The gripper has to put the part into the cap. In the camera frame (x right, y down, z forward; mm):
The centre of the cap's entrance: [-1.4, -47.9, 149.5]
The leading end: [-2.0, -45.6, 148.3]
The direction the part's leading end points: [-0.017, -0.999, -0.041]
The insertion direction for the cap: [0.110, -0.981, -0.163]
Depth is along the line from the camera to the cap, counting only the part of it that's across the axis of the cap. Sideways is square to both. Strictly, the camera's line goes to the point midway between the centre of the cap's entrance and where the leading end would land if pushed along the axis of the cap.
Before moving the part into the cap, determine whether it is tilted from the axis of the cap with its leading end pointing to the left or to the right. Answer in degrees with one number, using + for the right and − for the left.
-7.1
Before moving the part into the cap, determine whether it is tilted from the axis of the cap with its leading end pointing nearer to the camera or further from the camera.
further
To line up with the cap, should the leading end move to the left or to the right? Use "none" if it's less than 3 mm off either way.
none
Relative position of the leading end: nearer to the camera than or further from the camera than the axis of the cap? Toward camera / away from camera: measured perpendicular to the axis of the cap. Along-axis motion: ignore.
nearer
